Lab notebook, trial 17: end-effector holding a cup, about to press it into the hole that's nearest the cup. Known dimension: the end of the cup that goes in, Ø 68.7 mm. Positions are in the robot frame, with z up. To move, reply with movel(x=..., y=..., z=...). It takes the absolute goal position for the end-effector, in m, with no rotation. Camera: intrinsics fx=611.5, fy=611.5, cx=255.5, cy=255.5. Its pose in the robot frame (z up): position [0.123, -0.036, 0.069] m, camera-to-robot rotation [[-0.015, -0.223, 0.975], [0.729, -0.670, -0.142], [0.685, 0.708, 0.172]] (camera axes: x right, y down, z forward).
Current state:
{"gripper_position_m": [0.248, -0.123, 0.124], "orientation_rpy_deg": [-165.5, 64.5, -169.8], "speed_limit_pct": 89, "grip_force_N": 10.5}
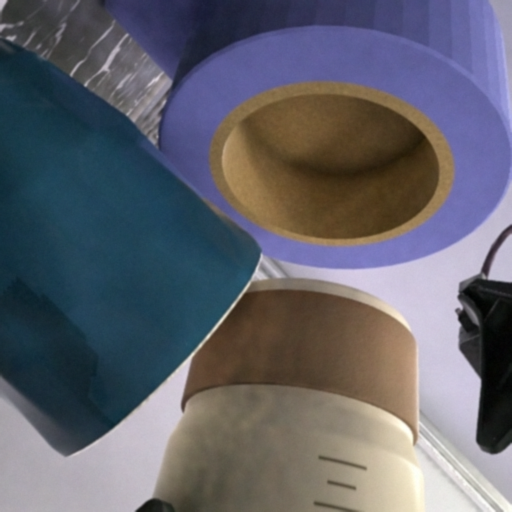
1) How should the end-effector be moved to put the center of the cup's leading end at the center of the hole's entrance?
movel(x=0.265, y=-0.086, z=0.095)
